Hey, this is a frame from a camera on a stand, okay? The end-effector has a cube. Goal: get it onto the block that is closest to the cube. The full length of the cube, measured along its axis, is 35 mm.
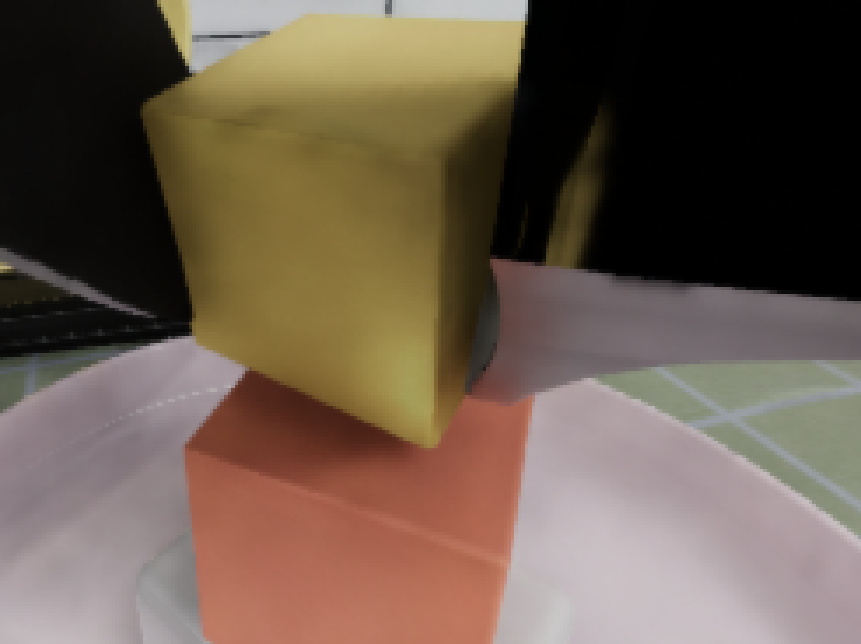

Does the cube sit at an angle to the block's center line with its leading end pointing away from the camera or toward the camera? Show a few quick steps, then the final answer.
If it were straight, the cube would be seen about 60° from end-on
It's seen about 49° from end-on
Its top leans 60 - 49 = 11° toward the camera, so its leading end points away from the camera
So: Away
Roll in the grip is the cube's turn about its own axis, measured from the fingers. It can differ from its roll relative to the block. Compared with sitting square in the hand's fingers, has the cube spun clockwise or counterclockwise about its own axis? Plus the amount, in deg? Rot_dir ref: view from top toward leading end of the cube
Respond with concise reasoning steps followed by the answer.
Across its leading end, its midline runs from (265, 278) to (493, 356)
Square in the fingers, that would run from (254, 291) to (500, 339)
So it's rolled about 11° clockwise
So: Clockwise, 11 deg
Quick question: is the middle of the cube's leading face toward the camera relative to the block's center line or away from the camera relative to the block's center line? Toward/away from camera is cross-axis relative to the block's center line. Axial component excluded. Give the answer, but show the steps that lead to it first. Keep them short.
Leading end at (365, 312), block at (374, 399)
Gap along the axis ≈ 6.0 mm
Pushed straight on, it lands at (363, 349)
Its miss has a component of 48.3 px away from the camera
Scale that way ≈ 4.43 px/mm
Offset = 48.3 / 4.43 = 10.9 mm
So: Away
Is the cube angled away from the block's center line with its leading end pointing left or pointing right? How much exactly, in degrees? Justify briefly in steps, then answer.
Leading end at (365, 312)
30 mm back along its center line: (358, 104)
If it were straight, that would be at (376, 89)
The difference has a component of 16.7 px left
At about 9.09 px/mm, that's 16.7 / 9.09 = 1.8 mm
Its top leans asin(1.8 / 30) = 3° that way, so its leading end points right
So: Right, 3 deg
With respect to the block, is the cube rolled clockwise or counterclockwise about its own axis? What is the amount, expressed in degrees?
Clockwise, 11 deg
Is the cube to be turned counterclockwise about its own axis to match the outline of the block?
Yes
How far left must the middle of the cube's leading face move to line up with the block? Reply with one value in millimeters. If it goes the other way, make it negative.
-1.6
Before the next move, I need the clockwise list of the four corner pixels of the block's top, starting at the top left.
(296, 306), (541, 358), (513, 565), (178, 446)
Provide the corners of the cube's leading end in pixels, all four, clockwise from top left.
(192, 346), (323, 223), (538, 279), (433, 457)
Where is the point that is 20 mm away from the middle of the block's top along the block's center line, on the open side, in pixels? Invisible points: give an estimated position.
(382, 254)
